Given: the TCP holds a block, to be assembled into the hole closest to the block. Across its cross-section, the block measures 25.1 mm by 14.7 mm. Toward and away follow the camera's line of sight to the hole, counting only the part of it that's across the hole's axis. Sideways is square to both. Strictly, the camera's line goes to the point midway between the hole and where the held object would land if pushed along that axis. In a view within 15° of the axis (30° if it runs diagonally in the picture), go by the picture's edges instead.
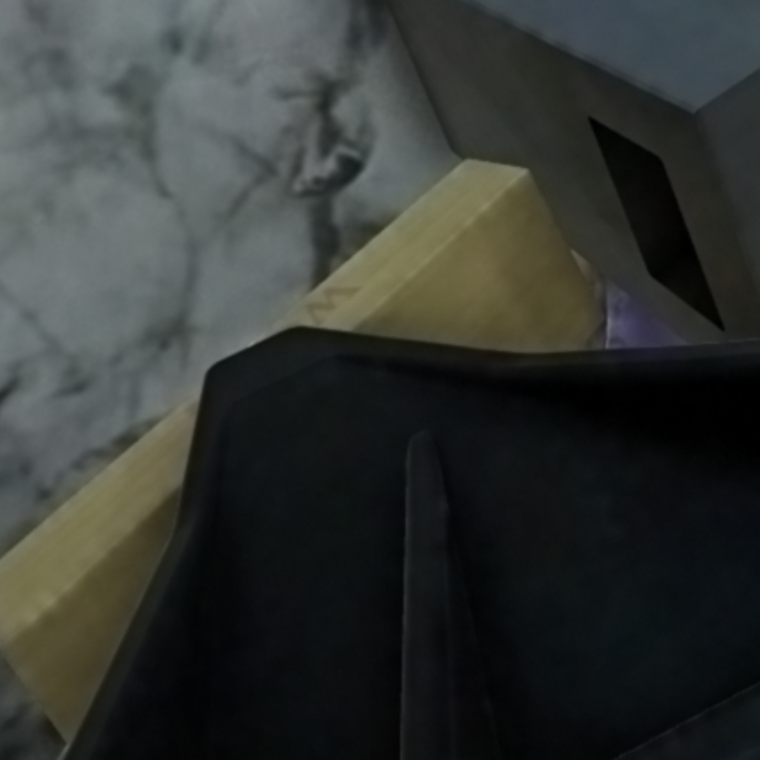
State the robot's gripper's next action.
Tilt the block's tail end 9.3 degrees up in the image and 11.3 degrees farther from the camera, pivoting on its leading end. Twist it 6.8 degrees clockwise, as seen from its tail end. Shift the block 7 mm down in the image and 7 mm closer to the camera. Then slide it straight in.
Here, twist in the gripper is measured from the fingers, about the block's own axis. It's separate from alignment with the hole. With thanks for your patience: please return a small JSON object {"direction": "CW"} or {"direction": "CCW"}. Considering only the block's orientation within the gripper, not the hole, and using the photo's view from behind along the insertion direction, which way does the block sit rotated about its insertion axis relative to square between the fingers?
{"direction": "CCW"}
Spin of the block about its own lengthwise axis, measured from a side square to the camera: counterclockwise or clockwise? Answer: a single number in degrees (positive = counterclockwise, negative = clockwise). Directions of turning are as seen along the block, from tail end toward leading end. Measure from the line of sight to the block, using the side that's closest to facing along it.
-31.4
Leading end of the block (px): (535, 235)
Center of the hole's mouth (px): (654, 221)
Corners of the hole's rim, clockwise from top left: (586, 115), (661, 157), (726, 333), (649, 275)
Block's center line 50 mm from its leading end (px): (243, 517)
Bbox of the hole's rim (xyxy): [586, 115, 726, 333]
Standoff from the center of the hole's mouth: 13 mm
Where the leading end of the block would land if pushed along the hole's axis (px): (611, 185)
